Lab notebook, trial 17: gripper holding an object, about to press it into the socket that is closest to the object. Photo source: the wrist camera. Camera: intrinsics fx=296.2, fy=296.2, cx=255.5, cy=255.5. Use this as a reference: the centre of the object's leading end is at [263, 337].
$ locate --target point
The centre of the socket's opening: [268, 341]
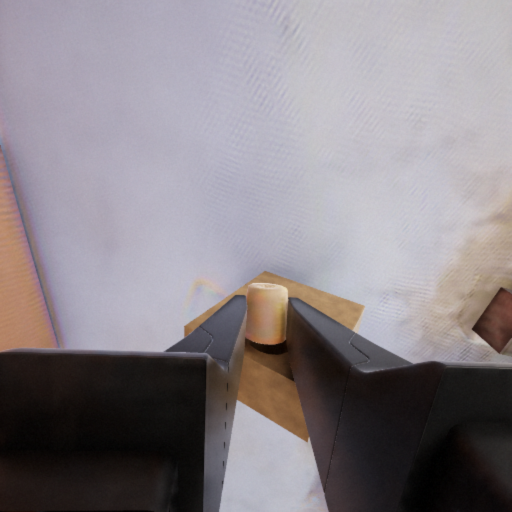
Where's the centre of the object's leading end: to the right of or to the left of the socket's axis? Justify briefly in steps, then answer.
Leading end at [263, 337], socket at [268, 341]
Gap along the axis ≈ 4.3 mm
Pushed straight in, it lands at [262, 346]
Its miss has a component of 4.8 px to the left
Scale that way ≈ 2.61 px/mm
Offset = 4.8 / 2.61 = 1.8 mm
Answer: left
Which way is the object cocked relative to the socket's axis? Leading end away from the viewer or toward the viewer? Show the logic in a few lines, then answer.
Leading end at [263, 337]
10 mm back along its center line: [265, 311]
If it were straight, that would be at [266, 314]
The difference has a component of 3.8 px away from the viewer
At about 1.58 px/mm, that's 3.8 / 1.58 = 2.4 mm
Its back end leans asin(2.4 / 10) = 14° that way, so its leading end points toward the viewer
Answer: toward
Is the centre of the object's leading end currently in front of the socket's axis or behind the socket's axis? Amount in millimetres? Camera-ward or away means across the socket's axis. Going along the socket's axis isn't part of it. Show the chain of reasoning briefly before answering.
Leading end at [263, 337], socket at [268, 341]
Gap along the axis ≈ 4.3 mm
Pushed straight in, it lands at [262, 346]
Its miss has a component of 5.1 px toward the viewer
Scale that way ≈ 1.74 px/mm
Offset = 5.1 / 1.74 = 2.9 mm
Answer: in front, 2.9 mm
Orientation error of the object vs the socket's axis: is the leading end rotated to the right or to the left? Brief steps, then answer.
Leading end at [263, 337]
10 mm back along its center line: [265, 311]
If it were straight, that would be at [266, 314]
The difference has a component of 1.3 px to the left
At about 2.75 px/mm, that's 1.3 / 2.75 = 0.5 mm
Its back end leans asin(0.5 / 10) = 3° that way, so its leading end points to the right
Answer: right
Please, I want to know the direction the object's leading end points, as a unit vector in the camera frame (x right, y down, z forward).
[-0.06, 0.98, 0.17]
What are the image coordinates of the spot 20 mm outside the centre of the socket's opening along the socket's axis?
[273, 297]
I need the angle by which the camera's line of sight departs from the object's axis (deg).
65°
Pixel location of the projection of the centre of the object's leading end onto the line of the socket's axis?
[269, 332]
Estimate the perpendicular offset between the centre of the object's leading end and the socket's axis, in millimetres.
3.5 mm
